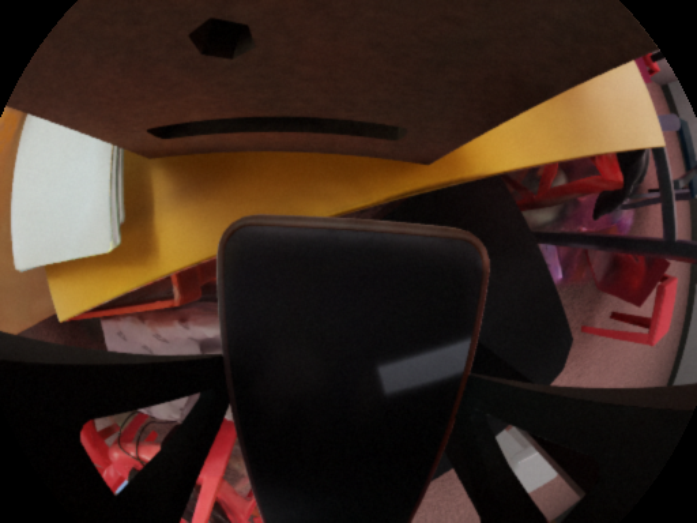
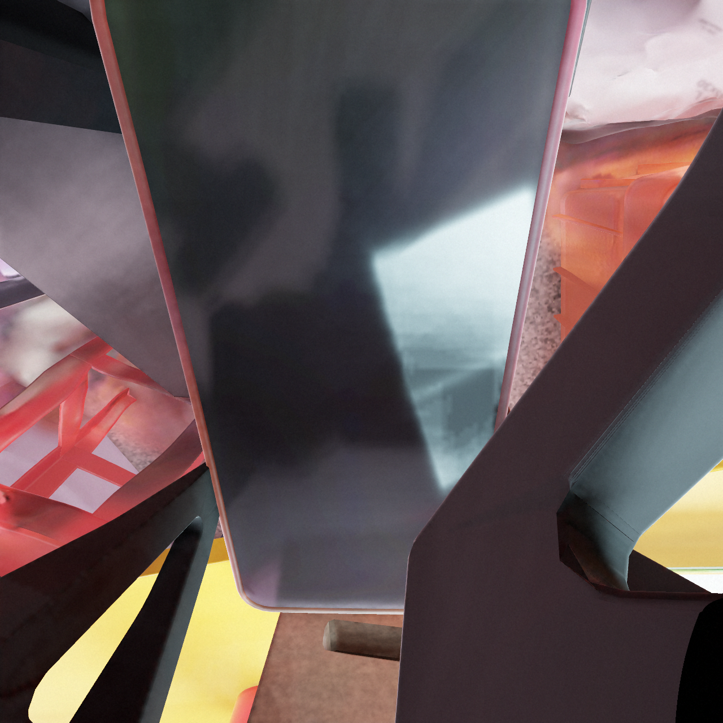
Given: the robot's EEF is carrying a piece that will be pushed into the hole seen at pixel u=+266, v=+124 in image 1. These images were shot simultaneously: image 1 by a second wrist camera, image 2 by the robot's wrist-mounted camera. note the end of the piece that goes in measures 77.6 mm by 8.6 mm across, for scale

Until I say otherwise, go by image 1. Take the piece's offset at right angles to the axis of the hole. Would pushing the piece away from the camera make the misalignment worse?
No
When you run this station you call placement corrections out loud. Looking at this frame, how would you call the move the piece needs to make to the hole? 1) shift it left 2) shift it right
1
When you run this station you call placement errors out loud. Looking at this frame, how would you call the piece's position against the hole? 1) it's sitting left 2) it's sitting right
2
